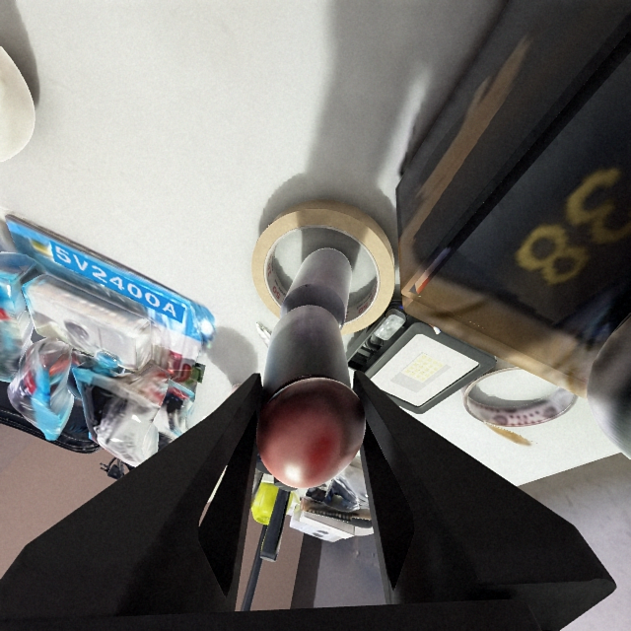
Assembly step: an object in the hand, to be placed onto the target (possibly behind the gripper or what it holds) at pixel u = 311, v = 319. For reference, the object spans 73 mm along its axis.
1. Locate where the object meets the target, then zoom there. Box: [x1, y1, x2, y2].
[130, 220, 410, 500]
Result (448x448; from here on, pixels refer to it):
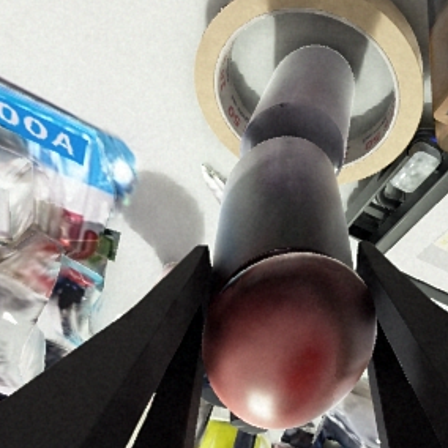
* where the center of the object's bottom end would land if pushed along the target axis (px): (289, 169)
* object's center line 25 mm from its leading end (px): (280, 241)

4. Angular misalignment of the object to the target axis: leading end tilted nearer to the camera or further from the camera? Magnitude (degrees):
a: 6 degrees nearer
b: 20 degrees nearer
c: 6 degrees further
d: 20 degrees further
d

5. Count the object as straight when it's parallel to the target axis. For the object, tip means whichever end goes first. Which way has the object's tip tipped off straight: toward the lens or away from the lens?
Away from the lens, by 20°.

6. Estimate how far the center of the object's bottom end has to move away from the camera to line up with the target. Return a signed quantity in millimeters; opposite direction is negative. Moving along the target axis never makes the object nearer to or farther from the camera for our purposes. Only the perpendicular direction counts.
-5.2

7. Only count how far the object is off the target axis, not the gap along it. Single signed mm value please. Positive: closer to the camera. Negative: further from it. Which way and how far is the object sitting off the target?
-5.2
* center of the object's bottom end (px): (279, 201)
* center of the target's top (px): (289, 159)

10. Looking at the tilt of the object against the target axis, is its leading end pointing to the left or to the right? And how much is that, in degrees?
9 degrees left
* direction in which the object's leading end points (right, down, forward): [-0.05, -0.37, 0.93]
